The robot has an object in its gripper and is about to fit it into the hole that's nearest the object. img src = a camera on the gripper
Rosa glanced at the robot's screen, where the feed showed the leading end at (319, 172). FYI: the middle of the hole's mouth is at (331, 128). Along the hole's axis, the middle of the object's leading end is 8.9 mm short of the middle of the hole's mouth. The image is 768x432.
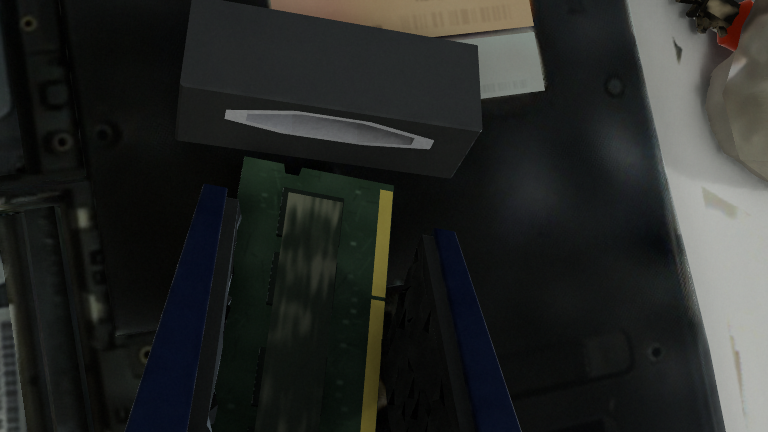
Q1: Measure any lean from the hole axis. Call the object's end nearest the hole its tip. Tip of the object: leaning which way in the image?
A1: Right
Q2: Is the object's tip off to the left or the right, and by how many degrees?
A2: The right, 4°
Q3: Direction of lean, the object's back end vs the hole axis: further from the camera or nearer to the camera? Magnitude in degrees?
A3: Nearer, 1°
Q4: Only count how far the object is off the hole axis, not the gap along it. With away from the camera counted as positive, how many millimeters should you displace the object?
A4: -1.8 mm
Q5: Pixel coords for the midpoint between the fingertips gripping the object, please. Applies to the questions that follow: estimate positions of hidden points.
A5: (314, 278)
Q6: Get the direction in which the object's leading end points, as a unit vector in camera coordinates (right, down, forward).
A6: [0.07, -0.86, 0.50]
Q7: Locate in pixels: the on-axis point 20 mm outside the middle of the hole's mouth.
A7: (328, 219)
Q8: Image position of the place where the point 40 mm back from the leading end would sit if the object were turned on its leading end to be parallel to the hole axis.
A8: (310, 374)
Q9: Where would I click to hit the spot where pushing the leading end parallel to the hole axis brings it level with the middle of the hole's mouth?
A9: (321, 133)
